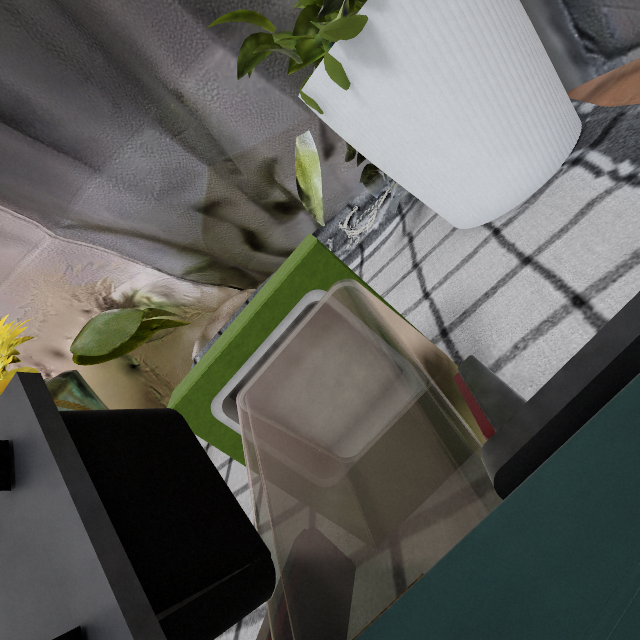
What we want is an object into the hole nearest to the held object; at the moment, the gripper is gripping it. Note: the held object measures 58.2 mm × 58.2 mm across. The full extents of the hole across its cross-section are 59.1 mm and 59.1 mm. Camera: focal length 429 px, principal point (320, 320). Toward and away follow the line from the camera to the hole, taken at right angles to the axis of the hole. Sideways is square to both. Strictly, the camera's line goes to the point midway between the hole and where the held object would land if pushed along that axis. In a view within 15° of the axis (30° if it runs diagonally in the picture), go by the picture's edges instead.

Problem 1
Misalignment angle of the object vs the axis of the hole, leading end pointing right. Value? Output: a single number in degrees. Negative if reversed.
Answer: -1

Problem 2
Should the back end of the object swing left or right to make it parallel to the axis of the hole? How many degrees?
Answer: left, 1°

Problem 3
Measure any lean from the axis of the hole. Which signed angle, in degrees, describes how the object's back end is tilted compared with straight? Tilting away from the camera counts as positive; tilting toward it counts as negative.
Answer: +10°

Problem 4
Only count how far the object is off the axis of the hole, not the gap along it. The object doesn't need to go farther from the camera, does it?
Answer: Yes, it does.

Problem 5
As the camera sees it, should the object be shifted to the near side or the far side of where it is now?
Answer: the far side

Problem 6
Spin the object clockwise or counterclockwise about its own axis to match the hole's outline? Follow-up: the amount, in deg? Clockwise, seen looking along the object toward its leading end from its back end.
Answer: clockwise, 2°

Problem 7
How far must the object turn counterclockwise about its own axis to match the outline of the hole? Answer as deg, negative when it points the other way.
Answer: -2
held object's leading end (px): (347, 381)
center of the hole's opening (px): (322, 396)
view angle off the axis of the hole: 29°
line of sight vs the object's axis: 38°
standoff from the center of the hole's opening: 18 mm
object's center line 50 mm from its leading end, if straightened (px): (391, 469)
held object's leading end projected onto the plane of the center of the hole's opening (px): (337, 361)
